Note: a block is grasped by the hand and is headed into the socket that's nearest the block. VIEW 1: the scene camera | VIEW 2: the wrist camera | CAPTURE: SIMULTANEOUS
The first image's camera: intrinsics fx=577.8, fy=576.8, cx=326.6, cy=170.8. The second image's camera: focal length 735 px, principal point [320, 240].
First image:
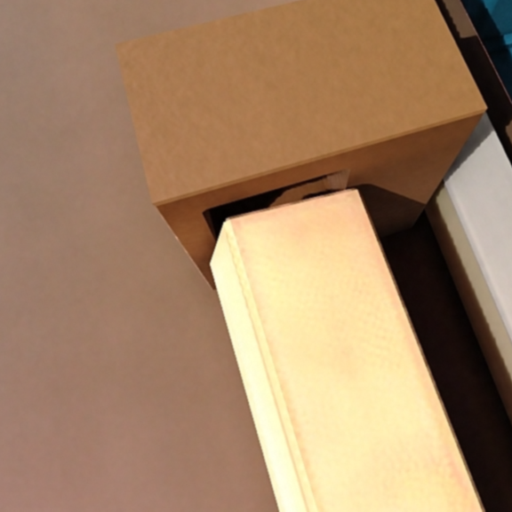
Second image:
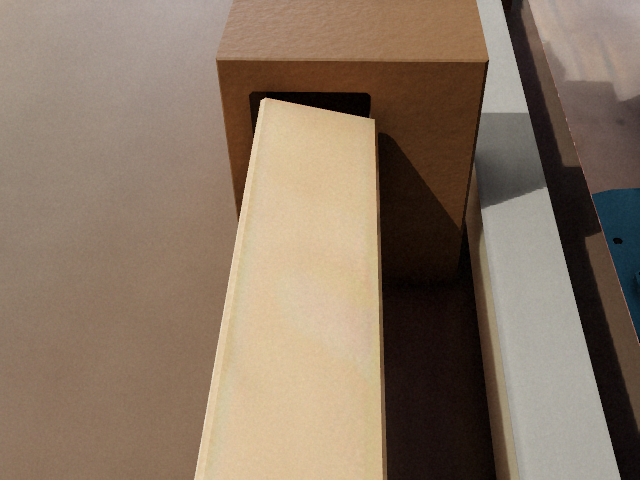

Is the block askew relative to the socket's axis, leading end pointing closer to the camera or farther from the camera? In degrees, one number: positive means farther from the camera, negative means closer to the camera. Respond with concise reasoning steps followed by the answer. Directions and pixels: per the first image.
If it were straight, the block would be seen about 73° from end-on
It's seen about 74° from end-on
Its tail end leans 74 - 73 = 1° farther from the camera, so its leading end points closer to the camera
Answer: -1
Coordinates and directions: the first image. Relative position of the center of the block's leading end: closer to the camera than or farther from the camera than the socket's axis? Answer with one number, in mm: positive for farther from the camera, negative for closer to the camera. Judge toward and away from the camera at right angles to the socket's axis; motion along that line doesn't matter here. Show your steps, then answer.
The first image: leading end at [280, 226], socket at [279, 213]
The second image: leading end at [308, 153], socket at [311, 143]
Let g be the gap along the axis, d the offset away from the first image's camera, and s the offset to the right in the first image
s ≈ -0.8 mm
In the first image it looks 3.1 mm out along the axis: 0.95 g + 0.31 d = 3.1
In the second image it looks 3.2 mm out along the axis: 0.59 g + 0.79 d - 0.15 s = 3.2
Solving: g = 2.6 mm, d = 1.9 mm
Answer: 1.9
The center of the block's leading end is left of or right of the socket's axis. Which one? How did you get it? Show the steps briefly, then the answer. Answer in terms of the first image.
Leading end at [280, 226], socket at [279, 213]
Gap along the axis ≈ 2.6 mm
Pushed straight in, it lands at [277, 216]
Its miss has a component of 3.2 px left
Scale that way ≈ 3.99 px/mm
Offset = 3.2 / 3.99 = 0.8 mm
Answer: Left
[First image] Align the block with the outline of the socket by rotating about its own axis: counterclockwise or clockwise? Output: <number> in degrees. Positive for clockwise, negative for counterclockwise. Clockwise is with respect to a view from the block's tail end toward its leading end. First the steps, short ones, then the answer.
Across its leading end, its midline runs from [215, 242] to [339, 211]
Matched to the socket, that would run from [215, 246] to [342, 206]
So it's rolled about 13° clockwise
Answer: -13
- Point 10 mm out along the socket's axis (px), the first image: [291, 250]
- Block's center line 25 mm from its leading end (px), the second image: [304, 210]
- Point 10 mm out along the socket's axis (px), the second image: [309, 163]
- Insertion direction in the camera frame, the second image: [0.05, -0.69, 0.72]
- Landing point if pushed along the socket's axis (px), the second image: [309, 148]
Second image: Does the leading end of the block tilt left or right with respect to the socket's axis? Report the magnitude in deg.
1° left
